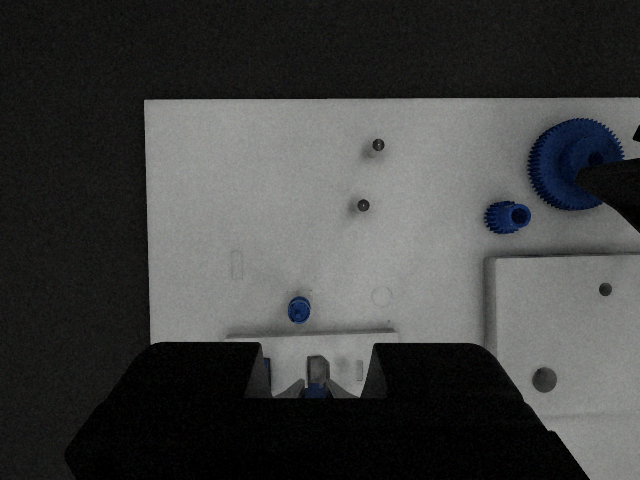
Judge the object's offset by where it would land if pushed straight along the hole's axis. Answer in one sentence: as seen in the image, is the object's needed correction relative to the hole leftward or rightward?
Its needed correction is rightward.

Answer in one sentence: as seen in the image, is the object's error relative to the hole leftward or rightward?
Its error is leftward.

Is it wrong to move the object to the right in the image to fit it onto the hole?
No
